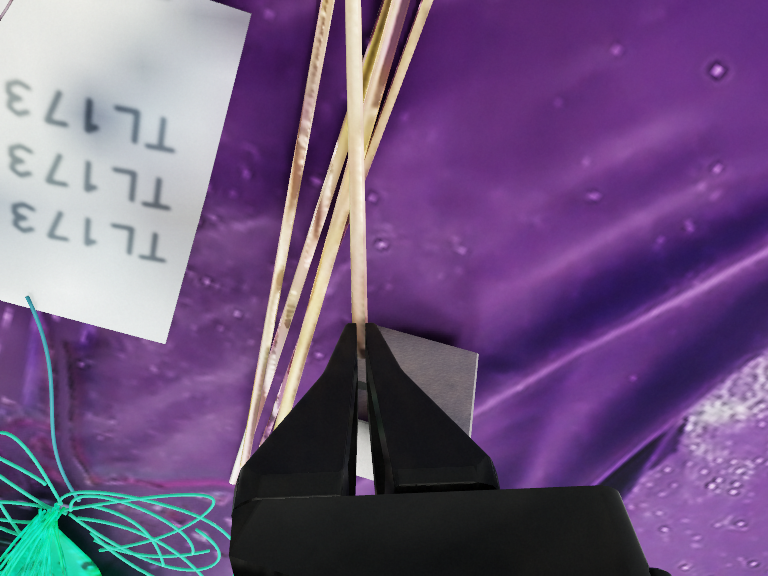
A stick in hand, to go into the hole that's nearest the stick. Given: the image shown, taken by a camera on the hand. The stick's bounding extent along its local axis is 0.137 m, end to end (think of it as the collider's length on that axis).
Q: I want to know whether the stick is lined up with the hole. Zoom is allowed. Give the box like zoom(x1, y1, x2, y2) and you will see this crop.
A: zoom(300, 270, 450, 420)
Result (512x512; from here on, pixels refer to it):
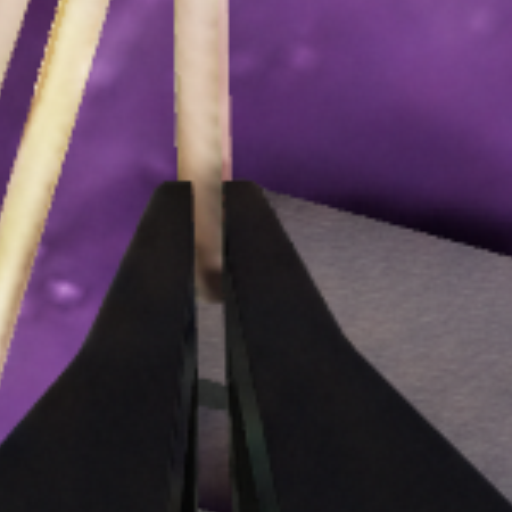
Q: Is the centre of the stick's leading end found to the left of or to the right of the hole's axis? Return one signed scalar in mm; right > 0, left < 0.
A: -2
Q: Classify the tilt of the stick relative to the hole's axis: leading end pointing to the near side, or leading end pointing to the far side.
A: far side
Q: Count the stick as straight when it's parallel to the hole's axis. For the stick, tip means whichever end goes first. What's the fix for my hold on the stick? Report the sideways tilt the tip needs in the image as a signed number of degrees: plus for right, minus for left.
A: -9.9°
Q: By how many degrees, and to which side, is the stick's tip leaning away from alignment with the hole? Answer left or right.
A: 9.9 degrees, right
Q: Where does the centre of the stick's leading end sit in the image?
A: (206, 293)
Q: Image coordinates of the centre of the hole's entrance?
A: (208, 393)
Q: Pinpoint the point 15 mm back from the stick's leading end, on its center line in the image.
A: (203, 167)
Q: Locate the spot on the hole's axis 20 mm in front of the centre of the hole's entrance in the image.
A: (245, 225)
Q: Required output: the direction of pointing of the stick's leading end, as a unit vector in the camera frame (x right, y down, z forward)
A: [-0.01, 0.82, 0.57]
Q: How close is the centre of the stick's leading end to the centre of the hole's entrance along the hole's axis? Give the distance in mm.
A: 12 mm
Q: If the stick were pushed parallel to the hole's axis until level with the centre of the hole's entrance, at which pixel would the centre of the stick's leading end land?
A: (186, 388)
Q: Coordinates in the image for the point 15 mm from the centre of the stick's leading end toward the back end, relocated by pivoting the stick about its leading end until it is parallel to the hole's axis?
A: (235, 160)
